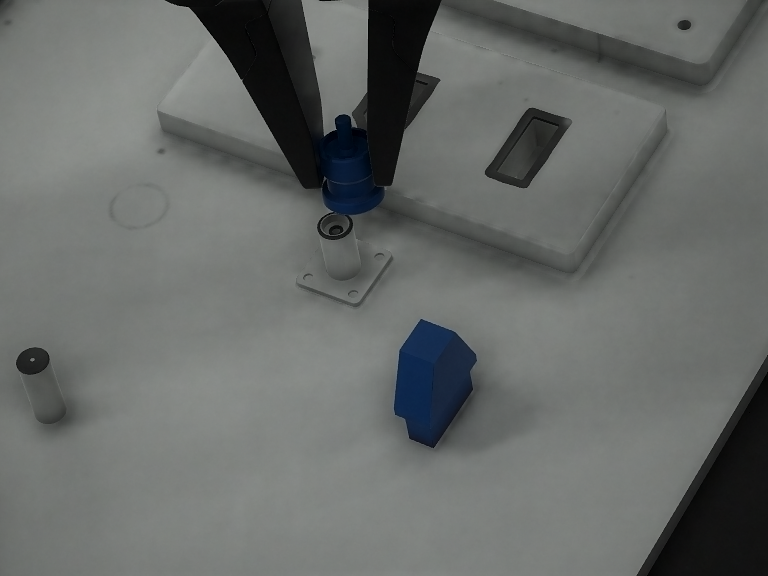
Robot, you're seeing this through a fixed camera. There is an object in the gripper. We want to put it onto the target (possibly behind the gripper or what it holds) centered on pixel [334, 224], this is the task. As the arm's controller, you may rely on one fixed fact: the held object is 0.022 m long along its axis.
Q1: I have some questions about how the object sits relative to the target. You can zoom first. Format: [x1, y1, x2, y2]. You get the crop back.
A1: [260, 80, 470, 290]
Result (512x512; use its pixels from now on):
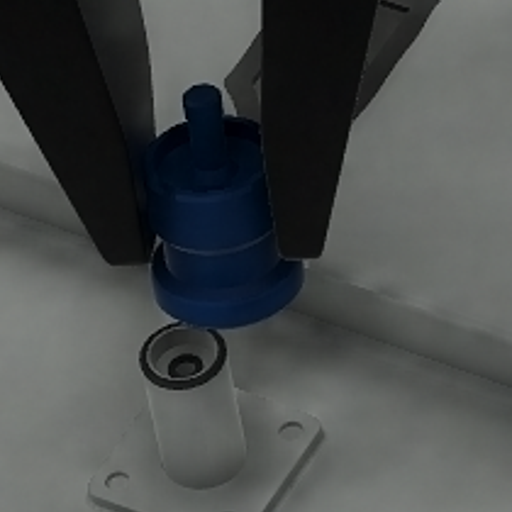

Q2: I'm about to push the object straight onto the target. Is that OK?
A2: No. Swing the object's rear end 2° to the left and 11° nearer to the camera, pivoting on its leading end. Shift the object 0.0057 m to the left and 0.0019 m further from the camera. Then slide it straight on.

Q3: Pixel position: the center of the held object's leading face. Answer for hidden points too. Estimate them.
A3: (229, 285)

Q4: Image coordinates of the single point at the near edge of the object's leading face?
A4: (239, 330)

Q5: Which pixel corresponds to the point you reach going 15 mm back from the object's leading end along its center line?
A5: (209, 157)

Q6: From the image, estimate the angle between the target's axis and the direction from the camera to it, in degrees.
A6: 42

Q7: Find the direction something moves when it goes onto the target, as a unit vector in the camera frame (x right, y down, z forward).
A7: [0.13, 0.63, 0.76]

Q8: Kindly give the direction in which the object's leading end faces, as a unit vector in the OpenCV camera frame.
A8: [0.12, 0.77, 0.63]

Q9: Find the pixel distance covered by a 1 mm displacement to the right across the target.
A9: 10.5

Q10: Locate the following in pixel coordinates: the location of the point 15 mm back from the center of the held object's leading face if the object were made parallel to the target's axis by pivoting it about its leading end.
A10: (207, 178)

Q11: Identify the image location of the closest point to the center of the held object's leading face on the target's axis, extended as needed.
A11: (167, 282)

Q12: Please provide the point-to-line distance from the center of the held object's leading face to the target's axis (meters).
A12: 0.0060
